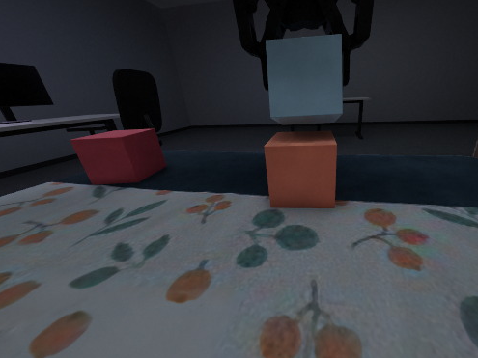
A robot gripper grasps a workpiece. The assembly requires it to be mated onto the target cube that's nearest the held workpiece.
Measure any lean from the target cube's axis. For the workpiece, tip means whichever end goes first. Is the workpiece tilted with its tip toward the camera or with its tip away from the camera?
It's tilted 14° with its tip toward the camera.
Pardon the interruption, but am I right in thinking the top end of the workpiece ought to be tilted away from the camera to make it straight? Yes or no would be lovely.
No
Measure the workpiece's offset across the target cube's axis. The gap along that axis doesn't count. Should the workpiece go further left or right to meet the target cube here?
left
